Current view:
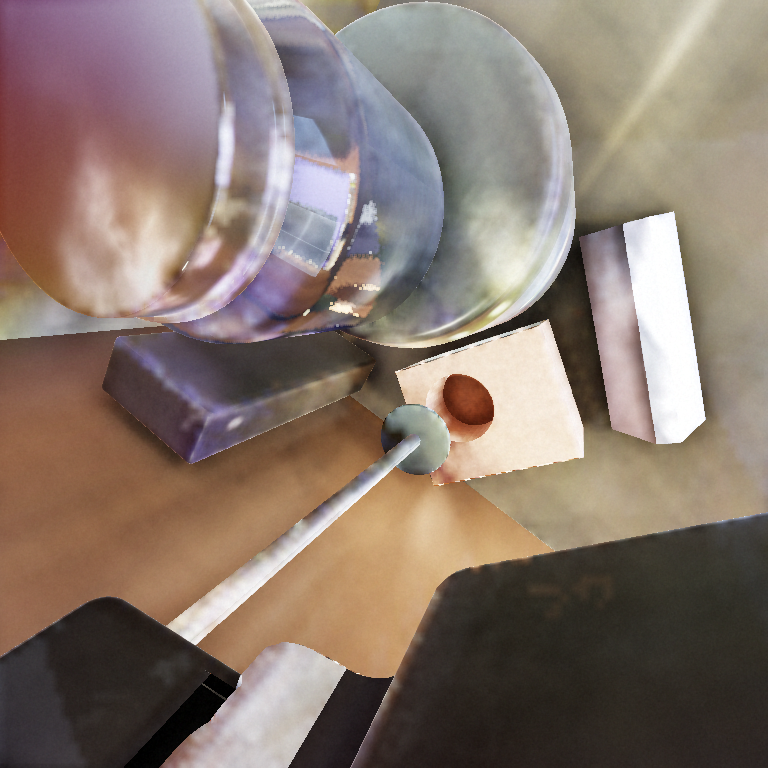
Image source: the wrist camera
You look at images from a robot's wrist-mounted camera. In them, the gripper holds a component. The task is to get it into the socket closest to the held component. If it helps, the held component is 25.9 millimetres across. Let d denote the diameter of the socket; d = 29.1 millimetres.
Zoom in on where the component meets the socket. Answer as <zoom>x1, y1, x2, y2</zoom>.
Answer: <zoom>270, 310, 570, 610</zoom>
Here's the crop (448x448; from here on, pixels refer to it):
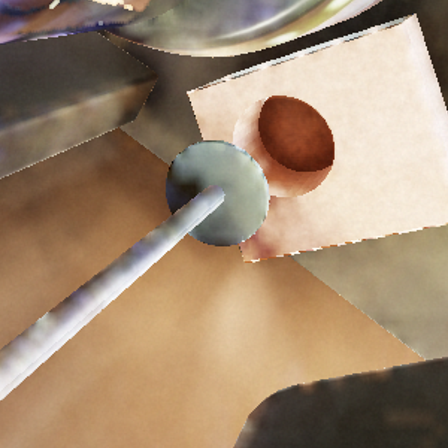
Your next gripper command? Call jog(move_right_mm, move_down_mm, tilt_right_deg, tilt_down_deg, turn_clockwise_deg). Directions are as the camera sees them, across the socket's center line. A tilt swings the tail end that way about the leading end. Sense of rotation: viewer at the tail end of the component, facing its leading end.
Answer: jog(7.2, -4.0, 0, 0, 0)
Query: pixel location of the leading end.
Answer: (217, 192)
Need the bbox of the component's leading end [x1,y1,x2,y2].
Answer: [168, 139, 269, 244]
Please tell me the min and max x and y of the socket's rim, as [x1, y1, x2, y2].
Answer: [232, 95, 334, 197]
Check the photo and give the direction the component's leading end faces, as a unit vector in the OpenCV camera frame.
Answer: [0.40, -0.17, 0.90]
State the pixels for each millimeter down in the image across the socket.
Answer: 3.5
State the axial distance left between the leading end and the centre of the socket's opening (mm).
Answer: 34 mm
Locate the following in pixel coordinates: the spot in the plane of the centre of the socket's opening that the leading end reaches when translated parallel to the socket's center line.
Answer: (256, 158)
